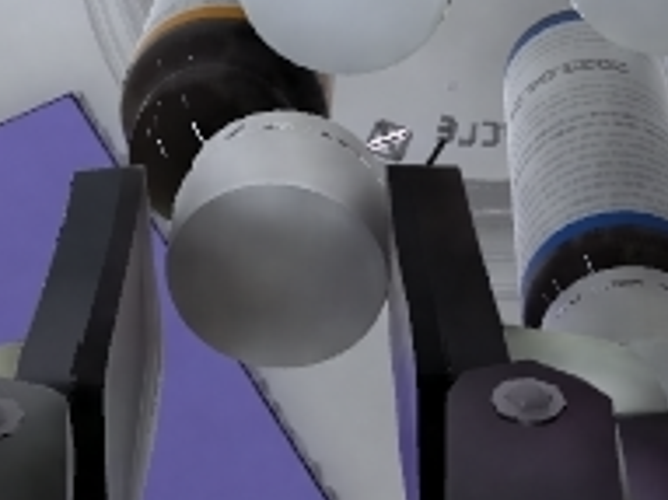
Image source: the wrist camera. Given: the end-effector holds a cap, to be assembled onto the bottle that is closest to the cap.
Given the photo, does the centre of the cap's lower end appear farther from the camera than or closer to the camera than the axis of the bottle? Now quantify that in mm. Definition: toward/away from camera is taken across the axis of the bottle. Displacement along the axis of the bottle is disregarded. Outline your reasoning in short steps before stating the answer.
Leading end at (287, 197), bottle at (212, 162)
Gap along the axis ≈ 8.7 mm
Pushed straight on, it lands at (295, 152)
Its miss has a component of 27.0 px closer to the camera
Scale that way ≈ 8.03 px/mm
Offset = 27.0 / 8.03 = 3.4 mm
Answer: Closer, 3.4 mm
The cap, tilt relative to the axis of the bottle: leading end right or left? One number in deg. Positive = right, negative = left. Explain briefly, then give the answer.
Leading end at (287, 197)
10 mm back along its center line: (279, 257)
If it were straight, that would be at (278, 255)
The difference has a component of 1.5 px right
At about 10.42 px/mm, that's 1.5 / 10.42 = 0.1 mm
Its tail end leans asin(0.1 / 10) = 1° that way, so its leading end points left
Answer: -1
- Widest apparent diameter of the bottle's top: 169 px
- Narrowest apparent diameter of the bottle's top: 145 px
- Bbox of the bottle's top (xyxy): [129, 88, 295, 234]
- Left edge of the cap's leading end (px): (187, 177)
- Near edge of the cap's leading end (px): (306, 111)
